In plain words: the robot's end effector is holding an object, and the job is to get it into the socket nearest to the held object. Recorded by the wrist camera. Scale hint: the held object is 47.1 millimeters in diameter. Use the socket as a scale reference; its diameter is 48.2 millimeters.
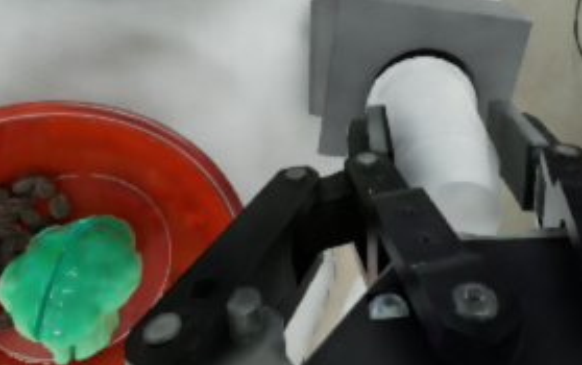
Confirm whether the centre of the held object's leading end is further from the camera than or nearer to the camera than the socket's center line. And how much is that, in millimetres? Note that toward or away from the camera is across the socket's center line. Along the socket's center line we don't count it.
1.2 mm further
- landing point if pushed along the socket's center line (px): [420, 104]
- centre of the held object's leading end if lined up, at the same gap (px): [424, 103]
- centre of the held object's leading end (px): [421, 107]
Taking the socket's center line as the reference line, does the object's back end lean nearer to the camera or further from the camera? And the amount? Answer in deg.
3° further
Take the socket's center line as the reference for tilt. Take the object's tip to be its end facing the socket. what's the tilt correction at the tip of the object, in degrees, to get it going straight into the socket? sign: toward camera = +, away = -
-3°
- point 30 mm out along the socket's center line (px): [434, 134]
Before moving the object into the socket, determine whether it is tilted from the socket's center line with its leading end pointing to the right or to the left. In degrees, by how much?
1° left
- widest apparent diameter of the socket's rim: 111 px
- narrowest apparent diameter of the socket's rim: 100 px
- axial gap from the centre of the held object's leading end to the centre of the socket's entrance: 2.6 mm
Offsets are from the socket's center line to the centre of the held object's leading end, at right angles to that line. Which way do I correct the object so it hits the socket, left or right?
right
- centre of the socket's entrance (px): [424, 100]
